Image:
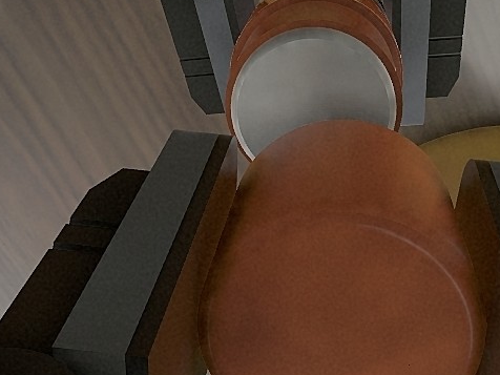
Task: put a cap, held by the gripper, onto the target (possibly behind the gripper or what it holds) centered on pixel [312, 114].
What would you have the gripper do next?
Move the cap 4.6 mm left and 9.8 mm to the near side. Then slide it straight on.
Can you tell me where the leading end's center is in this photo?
[341, 223]
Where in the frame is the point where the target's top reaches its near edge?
[315, 30]
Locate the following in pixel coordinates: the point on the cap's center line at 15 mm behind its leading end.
[341, 287]
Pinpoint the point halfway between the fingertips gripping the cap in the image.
[343, 247]
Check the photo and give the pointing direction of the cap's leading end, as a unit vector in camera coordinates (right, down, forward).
[0.05, -0.38, 0.93]
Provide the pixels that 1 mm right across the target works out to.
7.3
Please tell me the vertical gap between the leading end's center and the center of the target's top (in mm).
12.7 mm
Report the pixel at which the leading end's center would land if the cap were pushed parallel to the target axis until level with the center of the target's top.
[341, 181]
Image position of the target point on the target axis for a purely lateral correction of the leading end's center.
[308, 148]
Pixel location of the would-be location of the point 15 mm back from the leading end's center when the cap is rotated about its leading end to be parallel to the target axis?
[342, 289]
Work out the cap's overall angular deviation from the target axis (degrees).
1°
